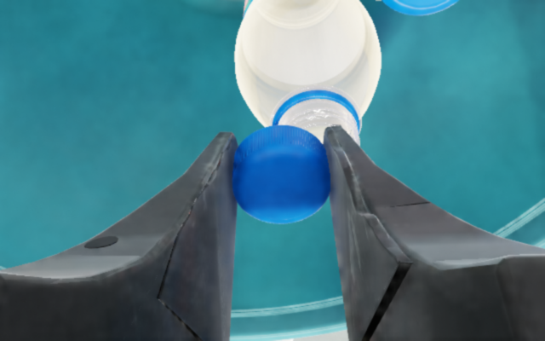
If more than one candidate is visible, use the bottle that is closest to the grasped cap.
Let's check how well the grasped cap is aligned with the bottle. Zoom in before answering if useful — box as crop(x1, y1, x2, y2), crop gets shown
crop(150, 41, 450, 341)
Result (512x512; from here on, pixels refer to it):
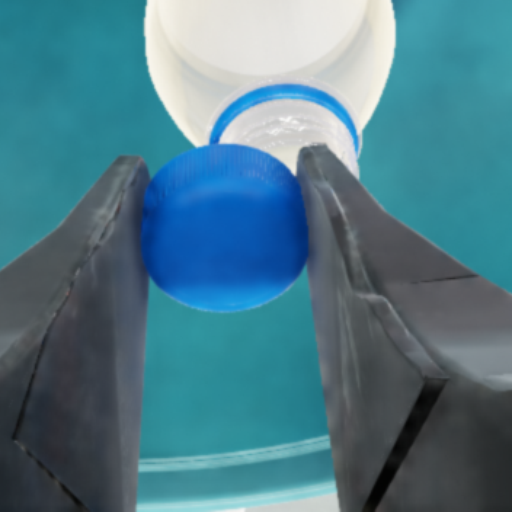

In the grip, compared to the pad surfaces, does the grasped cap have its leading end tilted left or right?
left

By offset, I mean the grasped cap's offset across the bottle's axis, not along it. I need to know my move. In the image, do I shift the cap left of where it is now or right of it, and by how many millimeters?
Right of it, 12.8 mm

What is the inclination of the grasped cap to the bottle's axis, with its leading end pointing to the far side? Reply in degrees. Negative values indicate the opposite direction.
3
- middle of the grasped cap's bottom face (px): x=223, y=211
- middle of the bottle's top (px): x=289, y=193
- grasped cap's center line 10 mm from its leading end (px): x=225, y=245
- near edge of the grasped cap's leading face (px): x=215, y=143
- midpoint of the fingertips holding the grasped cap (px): x=219, y=140
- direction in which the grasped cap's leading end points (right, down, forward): [-0.02, -0.61, 0.79]
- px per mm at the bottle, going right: 5.3

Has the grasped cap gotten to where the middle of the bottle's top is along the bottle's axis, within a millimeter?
no
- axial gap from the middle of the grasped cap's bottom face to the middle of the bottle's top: 4.0 mm
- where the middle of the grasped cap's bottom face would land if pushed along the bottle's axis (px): x=222, y=198
